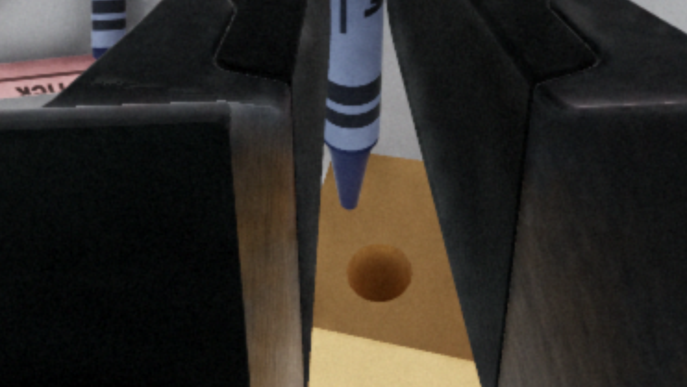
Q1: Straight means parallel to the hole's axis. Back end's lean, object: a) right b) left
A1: a

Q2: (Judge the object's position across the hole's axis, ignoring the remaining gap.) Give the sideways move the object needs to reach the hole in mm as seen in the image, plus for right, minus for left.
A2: +2.9 mm

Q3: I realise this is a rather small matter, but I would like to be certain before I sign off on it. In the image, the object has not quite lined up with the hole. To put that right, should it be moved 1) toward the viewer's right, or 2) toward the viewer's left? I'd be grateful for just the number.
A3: 1

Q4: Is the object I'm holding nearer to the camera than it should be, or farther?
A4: It's nearer than it should be.

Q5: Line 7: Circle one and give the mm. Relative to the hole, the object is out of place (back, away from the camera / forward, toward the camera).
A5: Forward, toward the camera, 3.3 mm

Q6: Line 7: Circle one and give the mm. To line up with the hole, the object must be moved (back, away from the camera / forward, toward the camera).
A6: Back, away from the camera, 3.3 mm
